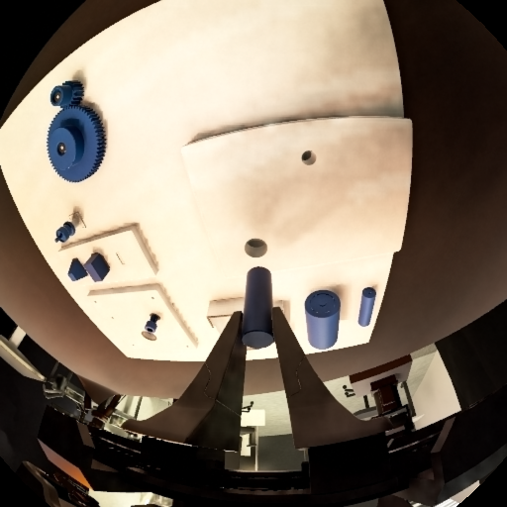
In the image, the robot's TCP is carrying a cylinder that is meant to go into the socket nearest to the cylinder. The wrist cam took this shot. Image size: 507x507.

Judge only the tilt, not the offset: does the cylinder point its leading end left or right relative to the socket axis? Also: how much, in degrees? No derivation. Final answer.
Right, 0.5°
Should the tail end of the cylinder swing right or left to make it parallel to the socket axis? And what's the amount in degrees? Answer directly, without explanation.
Right, 0.5°
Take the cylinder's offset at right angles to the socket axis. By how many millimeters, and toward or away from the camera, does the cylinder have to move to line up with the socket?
3.5 mm toward the camera.
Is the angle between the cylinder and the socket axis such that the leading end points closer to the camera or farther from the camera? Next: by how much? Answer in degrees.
Farther, 2.0°
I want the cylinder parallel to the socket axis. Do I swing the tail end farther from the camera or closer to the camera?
Farther
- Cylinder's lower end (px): (259, 276)
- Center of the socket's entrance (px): (256, 248)
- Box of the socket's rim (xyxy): [244, 238, 267, 257]
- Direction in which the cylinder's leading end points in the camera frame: [0.03, -0.55, 0.83]
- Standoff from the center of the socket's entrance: 26.2 mm
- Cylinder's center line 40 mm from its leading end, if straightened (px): (258, 327)
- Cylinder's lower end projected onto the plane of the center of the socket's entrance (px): (259, 252)
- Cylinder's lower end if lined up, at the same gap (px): (255, 271)
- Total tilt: 2.0°
